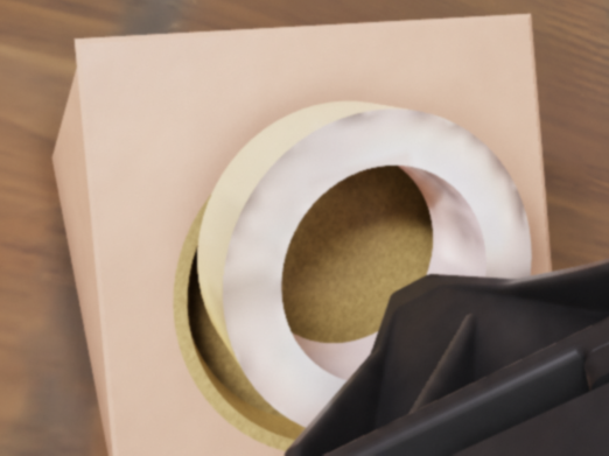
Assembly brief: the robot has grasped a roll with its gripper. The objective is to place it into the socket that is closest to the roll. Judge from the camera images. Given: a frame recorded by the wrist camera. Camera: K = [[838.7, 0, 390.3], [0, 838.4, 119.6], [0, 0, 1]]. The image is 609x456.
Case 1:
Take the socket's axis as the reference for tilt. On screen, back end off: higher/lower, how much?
Lower, 5°
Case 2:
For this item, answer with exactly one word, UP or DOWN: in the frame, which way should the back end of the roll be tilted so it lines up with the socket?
UP
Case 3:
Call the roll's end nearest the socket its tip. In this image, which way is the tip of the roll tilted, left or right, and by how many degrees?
Left, 7 degrees
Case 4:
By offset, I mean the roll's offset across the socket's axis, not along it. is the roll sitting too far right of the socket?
no
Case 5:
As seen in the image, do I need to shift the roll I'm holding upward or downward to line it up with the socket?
downward
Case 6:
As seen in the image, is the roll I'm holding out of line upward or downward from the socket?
upward
